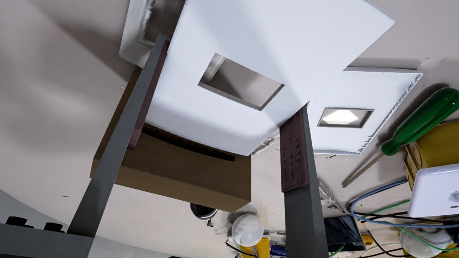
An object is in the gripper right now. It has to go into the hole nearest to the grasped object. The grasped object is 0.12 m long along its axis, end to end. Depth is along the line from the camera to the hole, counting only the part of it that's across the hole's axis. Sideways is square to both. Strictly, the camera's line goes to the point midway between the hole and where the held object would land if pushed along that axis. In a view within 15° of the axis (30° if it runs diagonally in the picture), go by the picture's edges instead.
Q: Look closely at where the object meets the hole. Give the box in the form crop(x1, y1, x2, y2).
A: crop(80, 0, 320, 240)
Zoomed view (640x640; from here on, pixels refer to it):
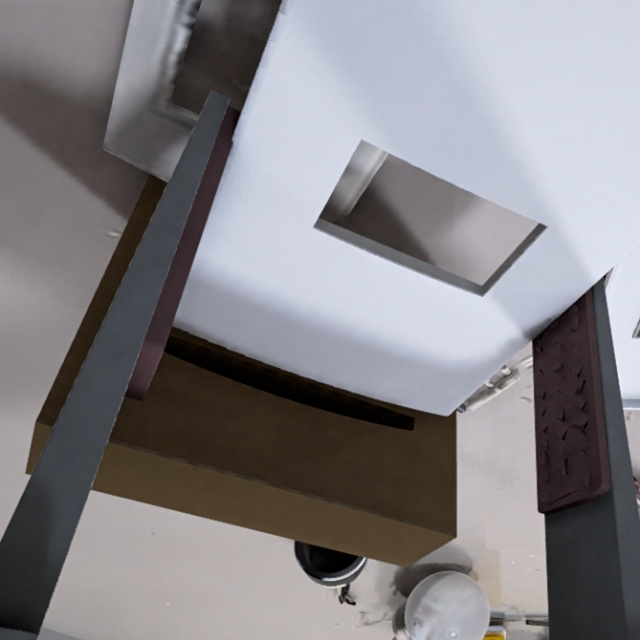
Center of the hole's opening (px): (288, 387)
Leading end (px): (317, 372)
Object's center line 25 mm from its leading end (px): (356, 318)
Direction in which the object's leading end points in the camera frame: [-0.46, 0.54, 0.71]

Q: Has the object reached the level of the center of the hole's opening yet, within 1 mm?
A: No
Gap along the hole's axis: 14.9 mm
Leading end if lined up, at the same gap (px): (308, 359)
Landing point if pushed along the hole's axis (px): (296, 398)
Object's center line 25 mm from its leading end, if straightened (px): (358, 319)

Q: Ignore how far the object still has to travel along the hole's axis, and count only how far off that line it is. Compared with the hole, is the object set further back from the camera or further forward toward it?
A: Further forward

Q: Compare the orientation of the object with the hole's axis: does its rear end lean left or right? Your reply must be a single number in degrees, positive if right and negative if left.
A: -1.3

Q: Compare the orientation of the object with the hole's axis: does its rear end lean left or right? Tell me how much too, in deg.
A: Left, 1.3°
